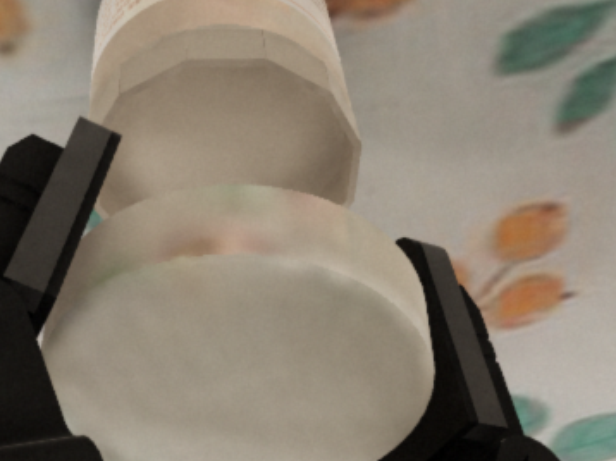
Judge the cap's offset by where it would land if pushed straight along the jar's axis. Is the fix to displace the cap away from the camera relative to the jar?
Yes
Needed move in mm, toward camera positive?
-0.7 mm
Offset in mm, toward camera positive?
0.7 mm
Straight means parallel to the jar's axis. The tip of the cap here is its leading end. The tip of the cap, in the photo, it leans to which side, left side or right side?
right
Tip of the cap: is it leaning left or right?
Right.
